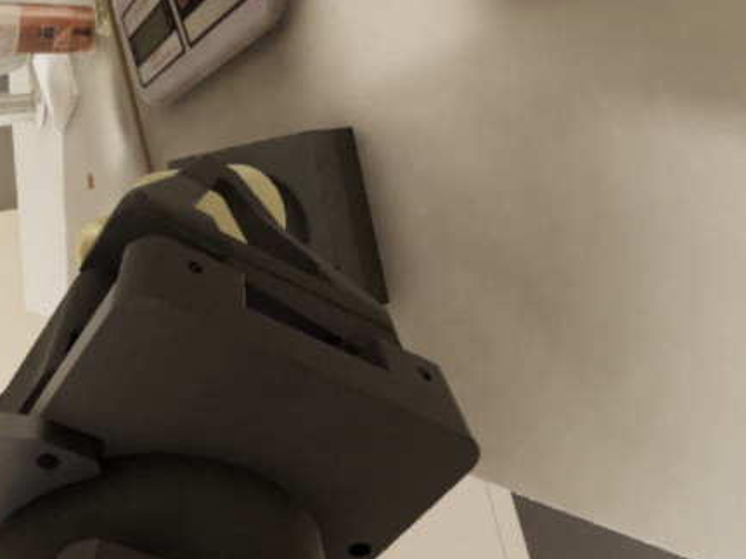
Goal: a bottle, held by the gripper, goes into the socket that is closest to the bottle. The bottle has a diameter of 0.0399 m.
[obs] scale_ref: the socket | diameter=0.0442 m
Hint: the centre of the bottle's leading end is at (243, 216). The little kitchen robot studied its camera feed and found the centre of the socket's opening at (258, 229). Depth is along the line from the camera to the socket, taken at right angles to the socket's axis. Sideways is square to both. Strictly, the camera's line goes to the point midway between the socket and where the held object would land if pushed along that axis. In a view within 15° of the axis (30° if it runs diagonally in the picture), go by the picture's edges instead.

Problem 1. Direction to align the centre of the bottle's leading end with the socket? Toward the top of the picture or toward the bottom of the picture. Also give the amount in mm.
6.6 mm down
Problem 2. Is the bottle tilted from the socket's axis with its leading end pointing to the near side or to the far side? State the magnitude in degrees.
1° to the far side
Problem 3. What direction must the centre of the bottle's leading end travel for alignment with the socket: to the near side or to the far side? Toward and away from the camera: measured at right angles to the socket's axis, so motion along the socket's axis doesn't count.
near side
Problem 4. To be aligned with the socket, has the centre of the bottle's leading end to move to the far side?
no
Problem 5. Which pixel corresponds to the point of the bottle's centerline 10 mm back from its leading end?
(228, 219)
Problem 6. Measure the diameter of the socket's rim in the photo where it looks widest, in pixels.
118
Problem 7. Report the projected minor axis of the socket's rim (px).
93
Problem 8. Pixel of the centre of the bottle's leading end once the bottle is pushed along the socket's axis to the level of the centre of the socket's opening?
(250, 214)
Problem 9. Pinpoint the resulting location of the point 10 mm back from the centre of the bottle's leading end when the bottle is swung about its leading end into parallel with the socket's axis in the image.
(228, 220)
